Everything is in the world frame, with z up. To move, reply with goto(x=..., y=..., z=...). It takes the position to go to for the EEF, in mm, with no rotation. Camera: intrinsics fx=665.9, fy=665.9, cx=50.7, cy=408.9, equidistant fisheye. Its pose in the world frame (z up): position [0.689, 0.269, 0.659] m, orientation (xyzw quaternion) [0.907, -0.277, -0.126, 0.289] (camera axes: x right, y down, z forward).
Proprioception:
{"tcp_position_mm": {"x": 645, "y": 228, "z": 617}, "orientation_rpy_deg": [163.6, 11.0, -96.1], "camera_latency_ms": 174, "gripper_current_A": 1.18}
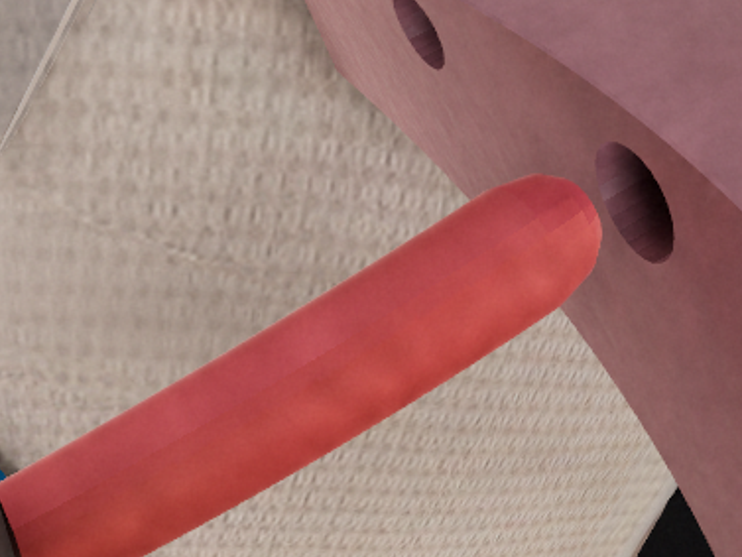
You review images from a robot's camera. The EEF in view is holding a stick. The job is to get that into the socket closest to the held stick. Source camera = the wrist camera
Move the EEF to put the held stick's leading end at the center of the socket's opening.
goto(x=655, y=225, z=616)
